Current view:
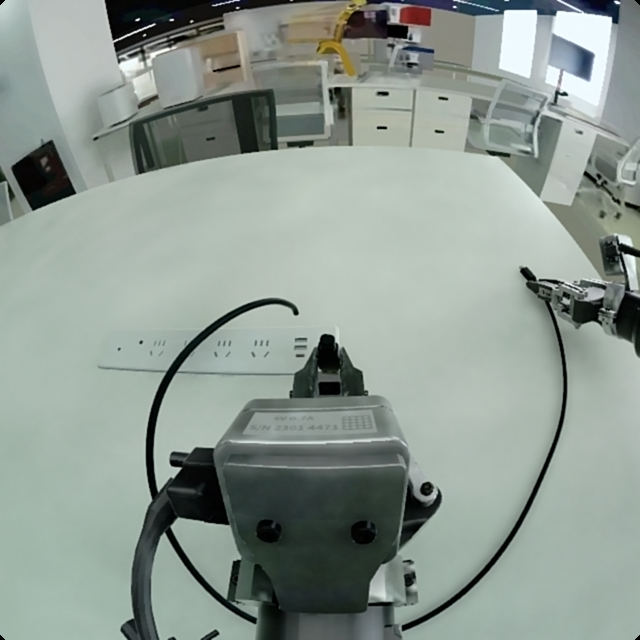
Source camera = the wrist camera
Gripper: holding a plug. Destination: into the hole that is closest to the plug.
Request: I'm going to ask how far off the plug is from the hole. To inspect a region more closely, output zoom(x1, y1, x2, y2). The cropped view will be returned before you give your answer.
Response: zoom(260, 280, 390, 410)
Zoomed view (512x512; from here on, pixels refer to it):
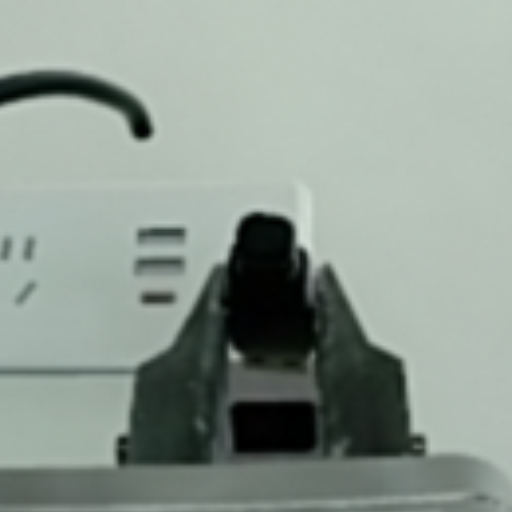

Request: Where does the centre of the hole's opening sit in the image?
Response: [272, 426]

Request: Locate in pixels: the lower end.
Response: [276, 360]

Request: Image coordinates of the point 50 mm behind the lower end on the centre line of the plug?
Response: [266, 244]

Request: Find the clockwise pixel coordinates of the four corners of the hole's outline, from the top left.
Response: [227, 402], [317, 400], [318, 451], [226, 452]

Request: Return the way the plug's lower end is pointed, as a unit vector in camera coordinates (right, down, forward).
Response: [0.06, 0.49, 0.87]

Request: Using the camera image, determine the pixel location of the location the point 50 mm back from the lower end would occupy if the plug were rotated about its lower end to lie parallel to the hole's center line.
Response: [266, 197]

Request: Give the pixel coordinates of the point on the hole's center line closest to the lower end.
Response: [267, 362]

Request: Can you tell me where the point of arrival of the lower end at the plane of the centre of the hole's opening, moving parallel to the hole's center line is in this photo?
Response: [280, 425]

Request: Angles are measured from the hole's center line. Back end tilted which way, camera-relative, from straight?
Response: Toward the camera.

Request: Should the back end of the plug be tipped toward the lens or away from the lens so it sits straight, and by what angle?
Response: Away from the lens, 9°

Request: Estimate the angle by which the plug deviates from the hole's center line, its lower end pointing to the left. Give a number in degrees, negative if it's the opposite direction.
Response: -1

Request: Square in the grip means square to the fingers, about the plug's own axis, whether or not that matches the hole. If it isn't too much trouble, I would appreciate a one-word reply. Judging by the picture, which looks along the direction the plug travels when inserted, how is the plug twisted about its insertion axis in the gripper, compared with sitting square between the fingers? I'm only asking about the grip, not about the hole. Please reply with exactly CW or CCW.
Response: CW

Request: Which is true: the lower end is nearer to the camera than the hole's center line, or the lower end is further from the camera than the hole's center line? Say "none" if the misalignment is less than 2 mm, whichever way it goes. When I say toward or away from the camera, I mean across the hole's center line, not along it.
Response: none

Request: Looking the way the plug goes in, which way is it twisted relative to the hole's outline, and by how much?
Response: Clockwise, 7°

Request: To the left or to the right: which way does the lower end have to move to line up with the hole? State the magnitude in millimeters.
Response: Left, 1.6 mm

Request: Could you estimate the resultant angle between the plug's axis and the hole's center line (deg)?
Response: 9°
